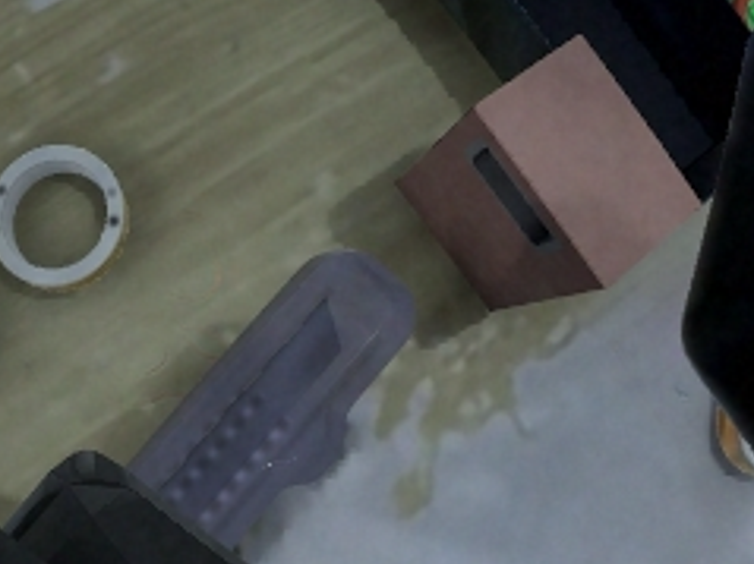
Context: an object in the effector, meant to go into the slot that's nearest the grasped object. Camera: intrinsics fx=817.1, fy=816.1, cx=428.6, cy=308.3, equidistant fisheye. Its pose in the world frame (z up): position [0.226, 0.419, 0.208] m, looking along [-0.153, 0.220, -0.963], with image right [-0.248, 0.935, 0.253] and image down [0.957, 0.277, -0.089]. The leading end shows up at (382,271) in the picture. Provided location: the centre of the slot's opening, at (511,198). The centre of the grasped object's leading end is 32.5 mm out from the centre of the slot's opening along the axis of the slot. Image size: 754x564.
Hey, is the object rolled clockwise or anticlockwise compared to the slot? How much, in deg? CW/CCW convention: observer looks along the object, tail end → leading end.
15° clockwise

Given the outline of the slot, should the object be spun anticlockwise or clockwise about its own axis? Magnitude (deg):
15° anticlockwise

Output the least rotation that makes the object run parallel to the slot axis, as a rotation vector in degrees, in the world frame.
[0, 1, -11]

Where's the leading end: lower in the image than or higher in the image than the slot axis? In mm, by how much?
3.9 mm higher

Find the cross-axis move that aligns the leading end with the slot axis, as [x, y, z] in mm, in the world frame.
[2.4, 3.3, -6.7]

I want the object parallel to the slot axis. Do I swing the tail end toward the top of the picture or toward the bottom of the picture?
Up

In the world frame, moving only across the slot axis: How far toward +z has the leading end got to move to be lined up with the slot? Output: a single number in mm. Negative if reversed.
-6.7

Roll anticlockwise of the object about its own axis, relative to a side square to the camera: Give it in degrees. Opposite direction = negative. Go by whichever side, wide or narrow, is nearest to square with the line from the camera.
-20

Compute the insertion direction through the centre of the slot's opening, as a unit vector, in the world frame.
[-0.80, 0.60, 0.00]

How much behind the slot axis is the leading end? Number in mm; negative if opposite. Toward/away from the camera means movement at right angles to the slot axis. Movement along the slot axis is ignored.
-6.8

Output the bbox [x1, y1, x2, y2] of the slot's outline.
[469, 146, 554, 247]

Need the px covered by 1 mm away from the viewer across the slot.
2.0

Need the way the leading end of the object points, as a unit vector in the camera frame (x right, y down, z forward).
[0.62, -0.74, 0.25]

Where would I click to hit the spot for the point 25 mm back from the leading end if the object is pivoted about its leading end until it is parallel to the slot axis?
(275,354)
